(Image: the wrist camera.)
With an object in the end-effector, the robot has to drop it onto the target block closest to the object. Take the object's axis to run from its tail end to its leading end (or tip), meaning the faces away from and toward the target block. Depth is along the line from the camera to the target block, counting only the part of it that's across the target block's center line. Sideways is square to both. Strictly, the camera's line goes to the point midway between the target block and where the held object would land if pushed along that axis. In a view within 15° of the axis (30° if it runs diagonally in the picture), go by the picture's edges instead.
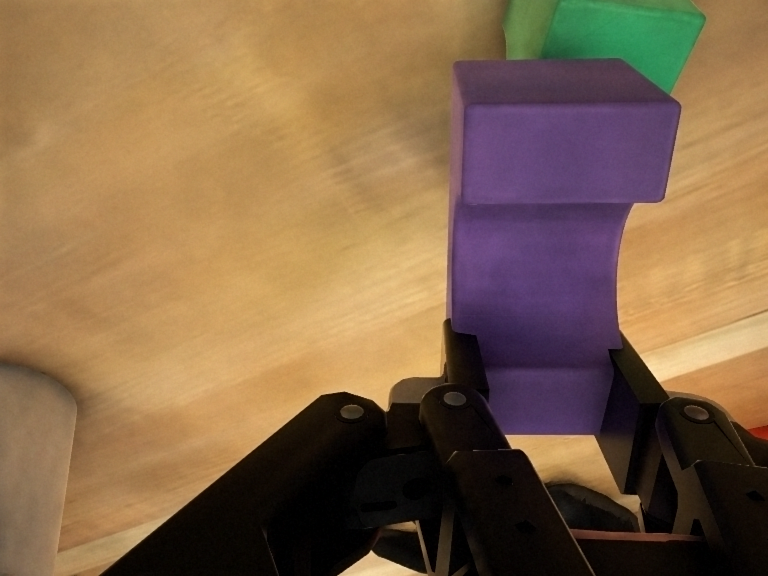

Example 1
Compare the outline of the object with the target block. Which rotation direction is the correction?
Clockwise
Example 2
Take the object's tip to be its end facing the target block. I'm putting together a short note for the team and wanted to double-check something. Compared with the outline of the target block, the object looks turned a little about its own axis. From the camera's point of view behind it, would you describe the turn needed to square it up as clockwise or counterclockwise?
Clockwise
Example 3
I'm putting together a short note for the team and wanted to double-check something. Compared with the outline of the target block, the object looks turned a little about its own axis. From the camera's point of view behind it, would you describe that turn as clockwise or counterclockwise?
Counterclockwise
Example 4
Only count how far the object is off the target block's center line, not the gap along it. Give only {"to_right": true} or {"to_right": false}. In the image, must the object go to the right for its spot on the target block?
{"to_right": true}
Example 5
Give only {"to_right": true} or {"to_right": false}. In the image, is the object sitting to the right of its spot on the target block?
{"to_right": false}
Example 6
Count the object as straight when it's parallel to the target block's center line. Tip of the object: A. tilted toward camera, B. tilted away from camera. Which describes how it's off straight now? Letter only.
B
